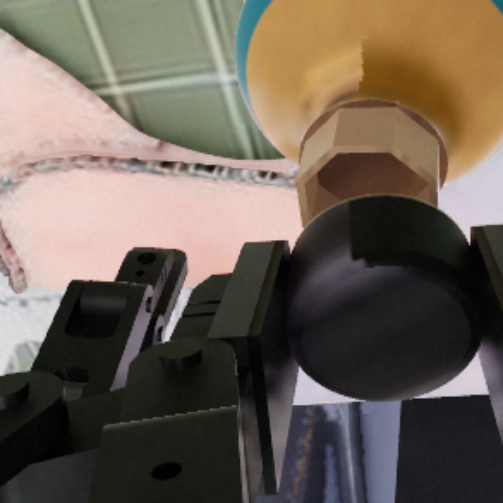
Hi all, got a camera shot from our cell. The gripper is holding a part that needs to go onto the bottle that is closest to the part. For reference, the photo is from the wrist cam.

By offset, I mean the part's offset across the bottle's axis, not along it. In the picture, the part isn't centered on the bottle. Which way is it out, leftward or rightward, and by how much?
Rightward, 3 mm

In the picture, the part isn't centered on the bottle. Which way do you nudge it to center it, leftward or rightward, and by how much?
Leftward, 3 mm

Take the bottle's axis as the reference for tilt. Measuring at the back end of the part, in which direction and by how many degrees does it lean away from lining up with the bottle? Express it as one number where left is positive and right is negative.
-6°

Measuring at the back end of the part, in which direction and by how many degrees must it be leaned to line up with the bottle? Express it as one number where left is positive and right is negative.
+6°

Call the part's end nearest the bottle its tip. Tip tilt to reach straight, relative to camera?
2° toward the camera.

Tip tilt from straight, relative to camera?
2° away from the camera.

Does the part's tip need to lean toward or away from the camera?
It needs to lean toward the camera.

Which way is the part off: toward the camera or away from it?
Away from the camera, 7 mm.
